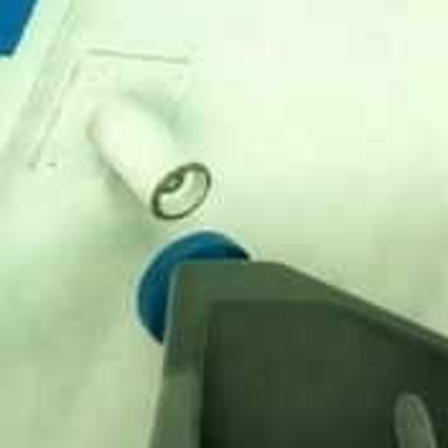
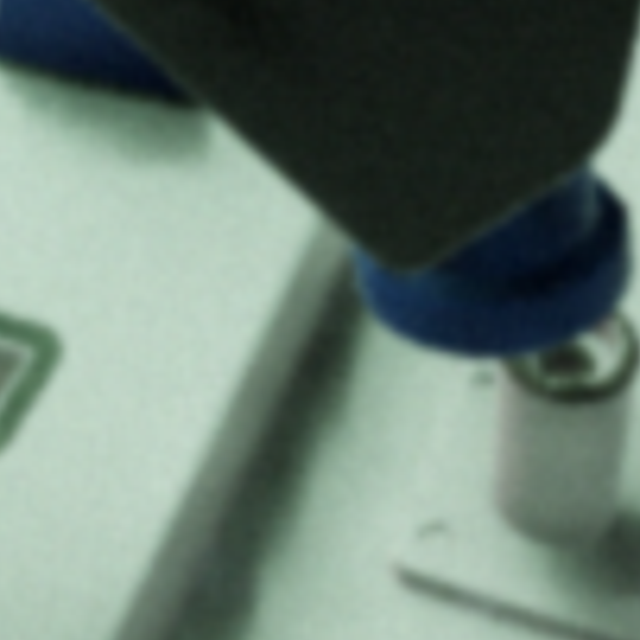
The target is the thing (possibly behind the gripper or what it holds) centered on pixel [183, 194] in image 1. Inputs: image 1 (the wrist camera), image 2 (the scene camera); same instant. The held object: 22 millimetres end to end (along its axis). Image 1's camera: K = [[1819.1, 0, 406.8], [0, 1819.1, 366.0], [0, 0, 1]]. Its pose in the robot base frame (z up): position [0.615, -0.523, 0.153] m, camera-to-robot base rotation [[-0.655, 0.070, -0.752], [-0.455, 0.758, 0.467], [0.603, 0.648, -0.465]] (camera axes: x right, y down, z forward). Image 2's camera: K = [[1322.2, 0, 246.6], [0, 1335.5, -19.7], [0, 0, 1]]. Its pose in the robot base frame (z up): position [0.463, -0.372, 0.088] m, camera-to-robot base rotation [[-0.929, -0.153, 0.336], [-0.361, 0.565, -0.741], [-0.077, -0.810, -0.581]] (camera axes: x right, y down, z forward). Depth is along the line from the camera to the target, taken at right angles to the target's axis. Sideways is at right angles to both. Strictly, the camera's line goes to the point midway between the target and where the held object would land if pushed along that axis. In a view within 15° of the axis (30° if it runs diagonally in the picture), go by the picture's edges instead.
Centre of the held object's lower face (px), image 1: x=189, y=285
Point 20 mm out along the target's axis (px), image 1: x=279, y=300
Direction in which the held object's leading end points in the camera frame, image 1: [-0.56, -0.51, 0.65]
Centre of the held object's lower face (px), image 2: x=493, y=273
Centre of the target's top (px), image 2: x=568, y=338
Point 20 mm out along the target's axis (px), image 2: x=593, y=78
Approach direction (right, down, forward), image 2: [0.08, 0.81, 0.58]
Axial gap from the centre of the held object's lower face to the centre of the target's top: 10.2 mm
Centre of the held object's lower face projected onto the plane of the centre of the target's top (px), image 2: x=487, y=396
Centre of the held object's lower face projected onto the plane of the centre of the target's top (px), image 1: x=142, y=230
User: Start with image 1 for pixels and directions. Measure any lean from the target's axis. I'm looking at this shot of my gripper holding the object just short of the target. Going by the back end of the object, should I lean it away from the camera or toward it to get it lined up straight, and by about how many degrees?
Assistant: Away from the camera, 13°
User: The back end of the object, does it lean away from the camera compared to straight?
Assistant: No
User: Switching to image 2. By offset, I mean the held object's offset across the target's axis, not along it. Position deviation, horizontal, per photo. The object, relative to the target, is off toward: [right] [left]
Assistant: Left
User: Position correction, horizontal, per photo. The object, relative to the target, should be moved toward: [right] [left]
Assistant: Right
